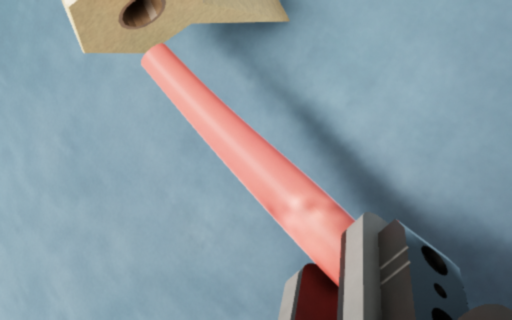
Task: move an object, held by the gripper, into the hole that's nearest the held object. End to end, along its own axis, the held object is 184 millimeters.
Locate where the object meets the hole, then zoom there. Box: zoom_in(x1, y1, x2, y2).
zoom_in(40, 0, 320, 280)
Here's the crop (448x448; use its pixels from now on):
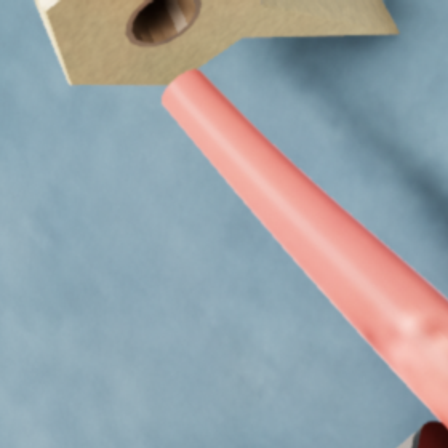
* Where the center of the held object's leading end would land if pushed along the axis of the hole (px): (157, 35)
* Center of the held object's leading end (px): (181, 87)
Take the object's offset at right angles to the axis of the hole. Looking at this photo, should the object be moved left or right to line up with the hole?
It should be moved right.
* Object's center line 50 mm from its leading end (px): (398, 322)
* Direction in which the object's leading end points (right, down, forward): [-0.67, -0.72, 0.17]
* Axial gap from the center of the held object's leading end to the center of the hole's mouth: 10 mm
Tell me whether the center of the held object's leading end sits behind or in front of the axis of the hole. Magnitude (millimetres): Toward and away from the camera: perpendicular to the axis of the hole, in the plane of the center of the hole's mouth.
Behind, 3 mm
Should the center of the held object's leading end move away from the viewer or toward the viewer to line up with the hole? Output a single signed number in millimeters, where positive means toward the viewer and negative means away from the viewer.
3
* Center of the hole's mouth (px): (163, 18)
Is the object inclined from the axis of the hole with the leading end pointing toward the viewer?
Yes
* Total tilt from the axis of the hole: 17 deg
